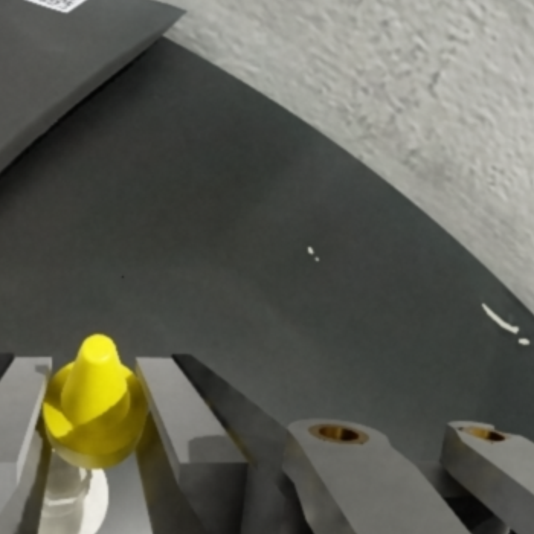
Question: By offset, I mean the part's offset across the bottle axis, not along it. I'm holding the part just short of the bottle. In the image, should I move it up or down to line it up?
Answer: down

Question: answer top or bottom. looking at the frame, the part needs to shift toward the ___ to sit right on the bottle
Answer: bottom

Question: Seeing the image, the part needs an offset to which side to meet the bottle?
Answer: The left

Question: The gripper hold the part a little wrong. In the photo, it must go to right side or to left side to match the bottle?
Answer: Left side

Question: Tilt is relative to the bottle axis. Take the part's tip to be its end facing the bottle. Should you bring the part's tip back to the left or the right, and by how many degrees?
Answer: The left, 8°

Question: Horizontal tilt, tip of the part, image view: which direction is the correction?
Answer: Left

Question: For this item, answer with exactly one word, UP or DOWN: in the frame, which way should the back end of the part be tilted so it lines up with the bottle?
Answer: DOWN
